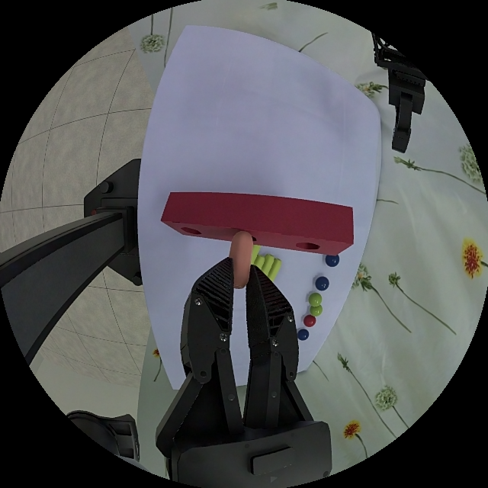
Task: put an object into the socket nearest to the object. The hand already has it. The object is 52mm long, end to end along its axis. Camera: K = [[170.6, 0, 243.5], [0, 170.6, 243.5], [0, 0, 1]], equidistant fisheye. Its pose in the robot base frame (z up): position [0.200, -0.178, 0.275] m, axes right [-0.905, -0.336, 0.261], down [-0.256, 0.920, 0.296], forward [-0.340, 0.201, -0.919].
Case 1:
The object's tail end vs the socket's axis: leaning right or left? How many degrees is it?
Right, 2°
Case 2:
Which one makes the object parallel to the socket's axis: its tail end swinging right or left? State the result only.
Left
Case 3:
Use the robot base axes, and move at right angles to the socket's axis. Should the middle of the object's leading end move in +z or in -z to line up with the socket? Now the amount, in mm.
Hard to tell from this view: somewhere between 17.0 mm -z and 5.0 mm -z. A closer look or another angle would help.
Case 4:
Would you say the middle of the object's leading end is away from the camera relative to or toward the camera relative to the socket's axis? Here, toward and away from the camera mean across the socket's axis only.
Toward
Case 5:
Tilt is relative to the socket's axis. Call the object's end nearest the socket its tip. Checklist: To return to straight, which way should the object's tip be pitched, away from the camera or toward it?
The tip should be pitched 17° toward the camera.
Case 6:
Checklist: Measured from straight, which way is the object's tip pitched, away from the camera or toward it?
The tip is pitched 17° away from the camera.
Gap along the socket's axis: 1.8 mm
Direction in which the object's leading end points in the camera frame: [0.13, -0.85, 0.50]
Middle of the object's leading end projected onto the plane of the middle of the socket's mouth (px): (244,232)
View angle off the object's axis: 57°
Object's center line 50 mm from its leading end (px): (235,284)
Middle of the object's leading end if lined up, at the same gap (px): (244,239)
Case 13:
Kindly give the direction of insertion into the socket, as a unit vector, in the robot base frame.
[0.00, -0.90, -0.44]
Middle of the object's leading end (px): (243,234)
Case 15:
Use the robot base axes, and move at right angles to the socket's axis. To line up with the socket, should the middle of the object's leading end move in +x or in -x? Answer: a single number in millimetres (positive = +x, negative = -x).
-7.5
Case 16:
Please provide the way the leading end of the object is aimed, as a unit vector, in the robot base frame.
[-0.07, -0.73, -0.68]
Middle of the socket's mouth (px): (244,237)
